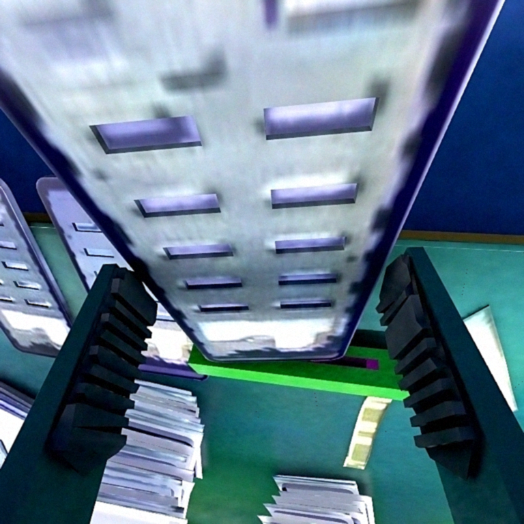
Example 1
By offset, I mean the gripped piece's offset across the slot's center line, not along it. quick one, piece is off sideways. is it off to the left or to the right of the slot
to the left

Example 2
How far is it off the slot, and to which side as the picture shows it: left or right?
13 mm to the left

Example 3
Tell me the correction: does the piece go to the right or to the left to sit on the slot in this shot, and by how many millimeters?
To the right, 13 millimeters

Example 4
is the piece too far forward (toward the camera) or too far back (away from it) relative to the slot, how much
too far forward, 2 mm

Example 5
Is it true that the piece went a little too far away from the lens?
No

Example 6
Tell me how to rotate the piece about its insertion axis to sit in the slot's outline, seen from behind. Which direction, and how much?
Clockwise, 8 degrees
